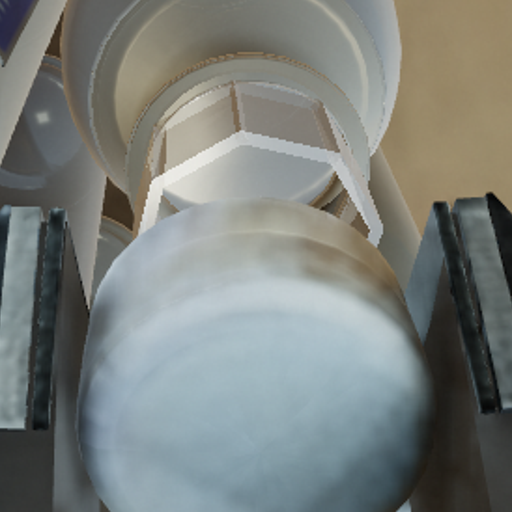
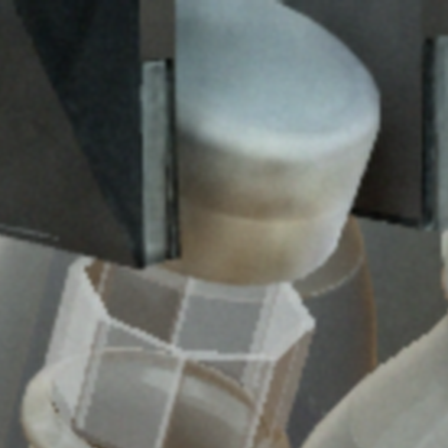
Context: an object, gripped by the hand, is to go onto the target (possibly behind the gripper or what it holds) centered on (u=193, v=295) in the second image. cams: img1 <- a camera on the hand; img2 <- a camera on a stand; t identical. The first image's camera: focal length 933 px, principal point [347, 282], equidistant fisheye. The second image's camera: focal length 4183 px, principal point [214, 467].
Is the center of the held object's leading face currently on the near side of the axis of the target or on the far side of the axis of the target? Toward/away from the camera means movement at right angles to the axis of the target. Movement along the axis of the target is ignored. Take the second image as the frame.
Far side
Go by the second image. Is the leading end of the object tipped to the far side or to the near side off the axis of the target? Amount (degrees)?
3° to the far side
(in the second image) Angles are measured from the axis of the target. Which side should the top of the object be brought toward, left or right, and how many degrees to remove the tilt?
Left, 4°
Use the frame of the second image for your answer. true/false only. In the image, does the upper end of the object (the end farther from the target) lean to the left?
false
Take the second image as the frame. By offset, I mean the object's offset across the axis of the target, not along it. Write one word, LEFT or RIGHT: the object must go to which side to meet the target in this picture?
RIGHT
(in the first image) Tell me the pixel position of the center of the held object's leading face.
[249, 341]
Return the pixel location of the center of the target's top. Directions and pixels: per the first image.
[257, 247]
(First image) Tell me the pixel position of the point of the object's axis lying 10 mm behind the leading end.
[254, 397]
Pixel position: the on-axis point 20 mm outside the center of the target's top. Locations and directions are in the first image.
[275, 363]
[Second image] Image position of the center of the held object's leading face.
[193, 196]
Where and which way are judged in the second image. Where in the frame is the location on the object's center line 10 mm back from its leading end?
[221, 120]
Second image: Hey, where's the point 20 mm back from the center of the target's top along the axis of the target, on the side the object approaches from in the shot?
[237, 134]
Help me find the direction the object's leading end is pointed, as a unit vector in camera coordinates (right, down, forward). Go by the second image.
[-0.30, 0.77, 0.56]
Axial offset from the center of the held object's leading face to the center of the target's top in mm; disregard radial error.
8.6 mm
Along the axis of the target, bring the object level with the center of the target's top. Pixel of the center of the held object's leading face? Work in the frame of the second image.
[174, 264]
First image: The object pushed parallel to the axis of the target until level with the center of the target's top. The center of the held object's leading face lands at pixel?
[243, 294]
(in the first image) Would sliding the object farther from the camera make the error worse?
Yes
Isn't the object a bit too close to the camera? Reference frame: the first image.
No
